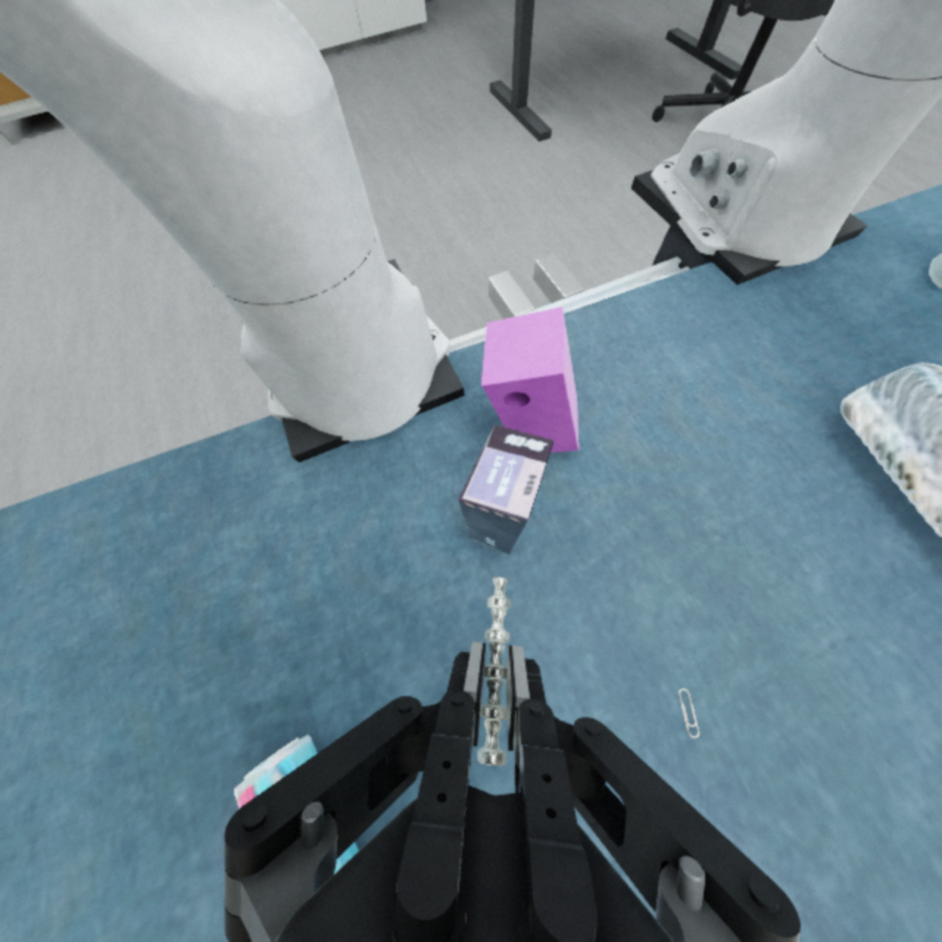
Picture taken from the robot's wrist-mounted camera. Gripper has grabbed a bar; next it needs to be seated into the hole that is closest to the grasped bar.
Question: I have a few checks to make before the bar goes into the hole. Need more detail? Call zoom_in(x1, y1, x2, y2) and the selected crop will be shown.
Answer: zoom_in(230, 260, 710, 740)
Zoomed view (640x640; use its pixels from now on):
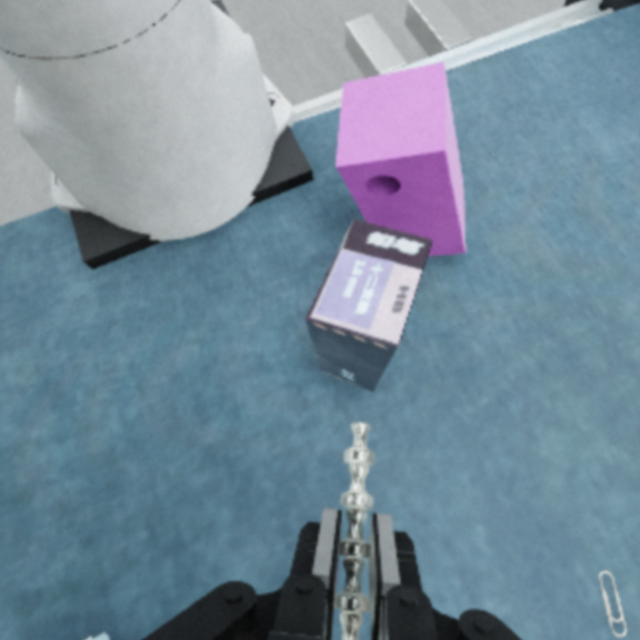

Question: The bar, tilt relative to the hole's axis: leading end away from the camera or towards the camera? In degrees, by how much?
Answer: Away, 9°

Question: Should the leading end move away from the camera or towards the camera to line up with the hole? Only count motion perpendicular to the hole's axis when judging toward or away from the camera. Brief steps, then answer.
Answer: Leading end at [360, 422], hole at [383, 185]
Gap along the axis ≈ 118.5 mm
Pushed straight in, it lands at [373, 179]
Its miss has a component of 6.2 px towards the camera
Scale that way ≈ 1.13 px/mm
Offset = 6.2 / 1.13 = 5.5 mm
=> Away

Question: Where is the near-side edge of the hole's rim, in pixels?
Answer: [383, 175]

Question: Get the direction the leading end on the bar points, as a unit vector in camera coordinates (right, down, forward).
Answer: [0.09, -0.85, 0.52]

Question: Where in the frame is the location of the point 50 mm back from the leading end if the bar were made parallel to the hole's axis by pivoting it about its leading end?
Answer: [353, 563]
